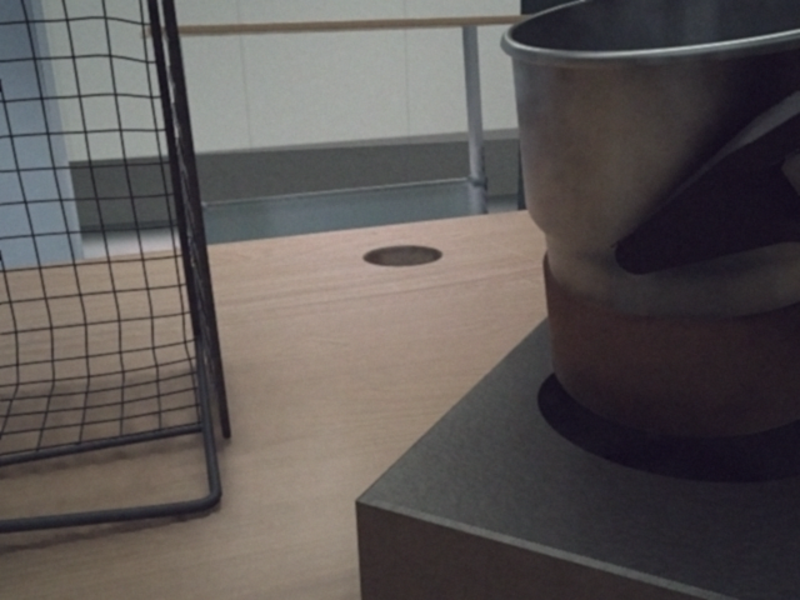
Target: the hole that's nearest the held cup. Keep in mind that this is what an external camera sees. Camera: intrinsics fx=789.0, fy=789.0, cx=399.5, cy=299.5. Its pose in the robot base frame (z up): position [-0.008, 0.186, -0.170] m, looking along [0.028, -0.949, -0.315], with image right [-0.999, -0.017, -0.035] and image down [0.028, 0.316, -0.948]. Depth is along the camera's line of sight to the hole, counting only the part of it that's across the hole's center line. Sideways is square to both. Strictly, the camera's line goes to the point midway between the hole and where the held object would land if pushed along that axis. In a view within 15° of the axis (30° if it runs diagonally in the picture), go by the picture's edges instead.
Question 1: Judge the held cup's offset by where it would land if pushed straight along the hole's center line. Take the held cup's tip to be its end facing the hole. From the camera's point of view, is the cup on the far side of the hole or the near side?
The far side
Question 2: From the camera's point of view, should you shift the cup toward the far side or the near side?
The near side
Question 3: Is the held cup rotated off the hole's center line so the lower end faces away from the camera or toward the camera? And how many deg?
11 deg away
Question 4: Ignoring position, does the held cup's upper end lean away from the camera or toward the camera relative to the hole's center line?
Toward
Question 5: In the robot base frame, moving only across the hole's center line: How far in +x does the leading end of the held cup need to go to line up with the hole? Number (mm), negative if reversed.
+3
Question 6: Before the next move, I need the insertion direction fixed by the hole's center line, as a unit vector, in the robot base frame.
[0.00, 0.00, -1.00]
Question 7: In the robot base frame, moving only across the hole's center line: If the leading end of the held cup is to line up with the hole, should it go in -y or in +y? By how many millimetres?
8 mm +y
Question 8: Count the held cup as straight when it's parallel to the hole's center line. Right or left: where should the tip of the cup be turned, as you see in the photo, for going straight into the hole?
left
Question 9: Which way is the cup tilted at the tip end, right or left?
Right
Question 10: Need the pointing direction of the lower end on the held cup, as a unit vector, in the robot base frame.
[-0.13, -0.15, -0.98]
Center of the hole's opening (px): x=685, y=404
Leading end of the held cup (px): x=689, y=354
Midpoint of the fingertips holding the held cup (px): x=633, y=197
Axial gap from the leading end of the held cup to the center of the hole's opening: 10 mm
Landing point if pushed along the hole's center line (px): x=685, y=391
